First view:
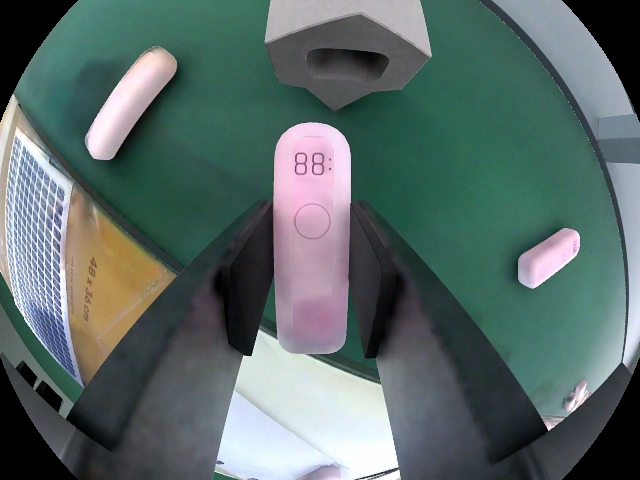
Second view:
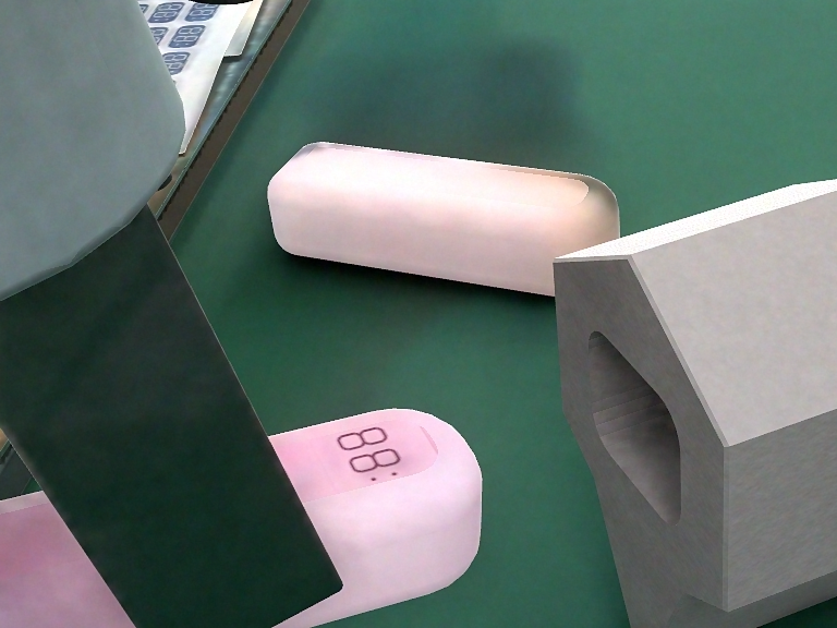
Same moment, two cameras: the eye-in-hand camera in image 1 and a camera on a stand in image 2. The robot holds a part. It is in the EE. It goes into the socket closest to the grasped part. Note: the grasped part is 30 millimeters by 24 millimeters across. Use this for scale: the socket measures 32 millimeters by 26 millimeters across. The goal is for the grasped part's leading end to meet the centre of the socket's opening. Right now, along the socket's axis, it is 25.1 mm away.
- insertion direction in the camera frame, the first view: [0.01, -0.98, -0.20]

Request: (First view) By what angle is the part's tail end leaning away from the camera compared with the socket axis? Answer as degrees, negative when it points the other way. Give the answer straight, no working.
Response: -6

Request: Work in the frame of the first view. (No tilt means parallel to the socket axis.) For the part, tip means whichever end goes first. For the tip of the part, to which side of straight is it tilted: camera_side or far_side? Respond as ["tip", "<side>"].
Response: ["tip", "far_side"]
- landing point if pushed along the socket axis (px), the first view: (313, 77)

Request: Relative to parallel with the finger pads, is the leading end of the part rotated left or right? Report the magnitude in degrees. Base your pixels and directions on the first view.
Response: 0 degrees

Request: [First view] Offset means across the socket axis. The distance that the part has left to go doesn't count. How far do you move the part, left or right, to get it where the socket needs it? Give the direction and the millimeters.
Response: 13.4 mm right

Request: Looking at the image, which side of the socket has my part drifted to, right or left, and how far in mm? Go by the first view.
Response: Left, 13.4 mm
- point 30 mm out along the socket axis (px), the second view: (468, 483)
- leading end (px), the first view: (312, 128)
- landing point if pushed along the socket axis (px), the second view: (600, 438)
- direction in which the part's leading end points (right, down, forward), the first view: [0.01, -0.99, -0.11]

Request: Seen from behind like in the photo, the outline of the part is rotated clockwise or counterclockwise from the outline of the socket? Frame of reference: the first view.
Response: clockwise
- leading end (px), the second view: (472, 482)
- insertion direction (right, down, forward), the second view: [0.93, -0.29, 0.25]
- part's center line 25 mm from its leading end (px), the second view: (336, 518)
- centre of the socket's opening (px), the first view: (346, 66)
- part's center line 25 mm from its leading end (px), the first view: (312, 185)

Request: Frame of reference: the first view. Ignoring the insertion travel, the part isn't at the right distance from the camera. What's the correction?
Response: Bring it closer to the camera.

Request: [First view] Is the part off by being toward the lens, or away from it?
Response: Away from the lens, 11.0 mm.

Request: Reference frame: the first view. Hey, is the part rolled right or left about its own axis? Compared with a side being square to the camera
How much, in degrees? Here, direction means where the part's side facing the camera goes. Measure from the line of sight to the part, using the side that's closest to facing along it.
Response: 1 degree right

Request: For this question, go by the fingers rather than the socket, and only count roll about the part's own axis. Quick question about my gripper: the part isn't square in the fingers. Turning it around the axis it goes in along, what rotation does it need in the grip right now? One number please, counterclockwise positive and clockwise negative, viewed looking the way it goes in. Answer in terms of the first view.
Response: 2°

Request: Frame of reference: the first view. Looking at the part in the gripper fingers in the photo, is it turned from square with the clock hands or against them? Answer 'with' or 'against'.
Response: with
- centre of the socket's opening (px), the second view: (633, 426)
